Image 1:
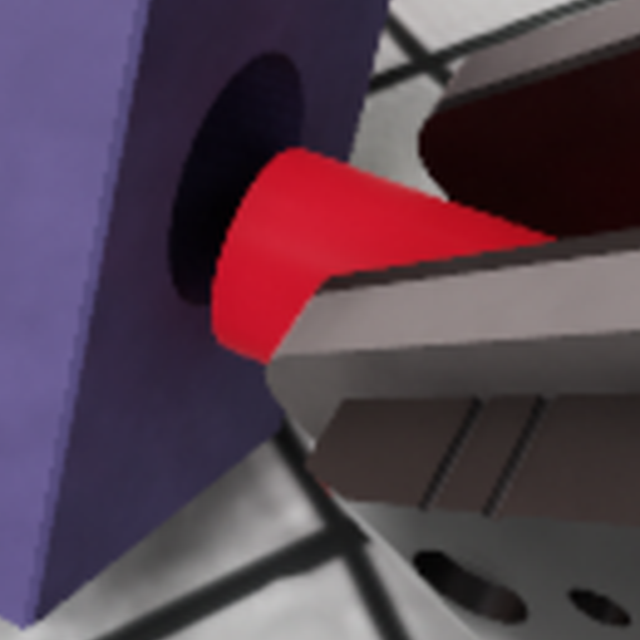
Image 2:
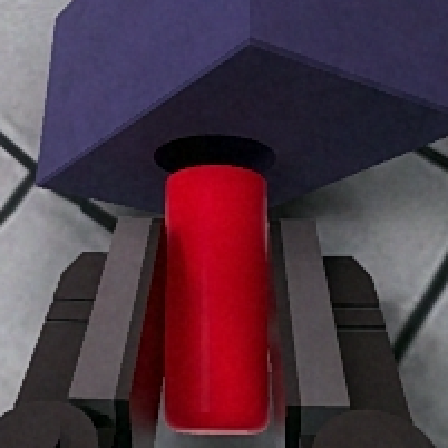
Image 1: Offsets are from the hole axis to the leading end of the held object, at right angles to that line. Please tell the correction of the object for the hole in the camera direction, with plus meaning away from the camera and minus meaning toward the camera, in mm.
-5.8 mm
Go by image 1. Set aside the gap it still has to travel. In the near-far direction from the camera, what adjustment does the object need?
Move it nearer the camera.
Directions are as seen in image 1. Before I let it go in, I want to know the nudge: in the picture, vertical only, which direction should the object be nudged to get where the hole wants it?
Up
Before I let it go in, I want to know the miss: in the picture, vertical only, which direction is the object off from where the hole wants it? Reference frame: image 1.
Down
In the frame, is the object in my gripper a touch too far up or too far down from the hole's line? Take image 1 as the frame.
down
